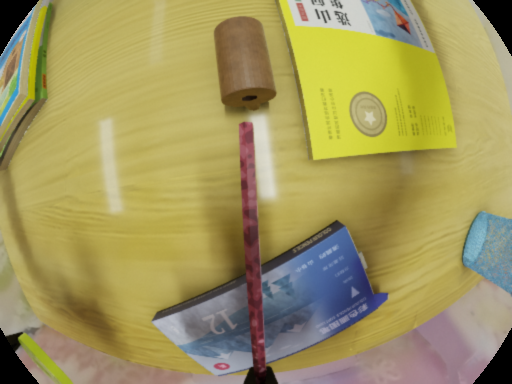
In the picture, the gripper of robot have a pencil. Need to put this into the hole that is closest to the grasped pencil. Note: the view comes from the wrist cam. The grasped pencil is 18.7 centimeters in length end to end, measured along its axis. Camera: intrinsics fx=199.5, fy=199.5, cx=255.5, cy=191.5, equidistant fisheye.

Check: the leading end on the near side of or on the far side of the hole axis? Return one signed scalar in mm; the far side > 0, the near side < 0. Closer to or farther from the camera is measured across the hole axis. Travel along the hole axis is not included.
-16.6
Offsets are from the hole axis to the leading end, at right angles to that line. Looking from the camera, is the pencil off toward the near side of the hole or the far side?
Near side
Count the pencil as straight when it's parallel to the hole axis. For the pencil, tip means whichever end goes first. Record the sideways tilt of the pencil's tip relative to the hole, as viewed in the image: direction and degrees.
Right, 5°
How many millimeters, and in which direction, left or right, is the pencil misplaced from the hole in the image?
3.4 mm, left
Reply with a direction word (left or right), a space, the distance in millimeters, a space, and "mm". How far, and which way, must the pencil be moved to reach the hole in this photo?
right 3.4 mm
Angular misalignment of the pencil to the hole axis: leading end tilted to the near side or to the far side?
far side
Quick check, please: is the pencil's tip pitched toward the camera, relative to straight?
No
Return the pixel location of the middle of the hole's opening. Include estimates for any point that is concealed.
[249, 98]
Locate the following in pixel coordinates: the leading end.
[246, 124]
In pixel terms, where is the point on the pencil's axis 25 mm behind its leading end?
[248, 177]
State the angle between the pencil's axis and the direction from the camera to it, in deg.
65
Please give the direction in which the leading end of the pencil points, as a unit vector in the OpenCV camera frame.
[-0.05, -0.99, 0.09]
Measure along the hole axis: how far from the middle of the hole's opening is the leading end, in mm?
18.3 mm
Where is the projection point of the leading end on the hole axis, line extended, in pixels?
[253, 129]
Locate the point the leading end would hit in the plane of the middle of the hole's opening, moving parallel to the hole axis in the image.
[240, 88]
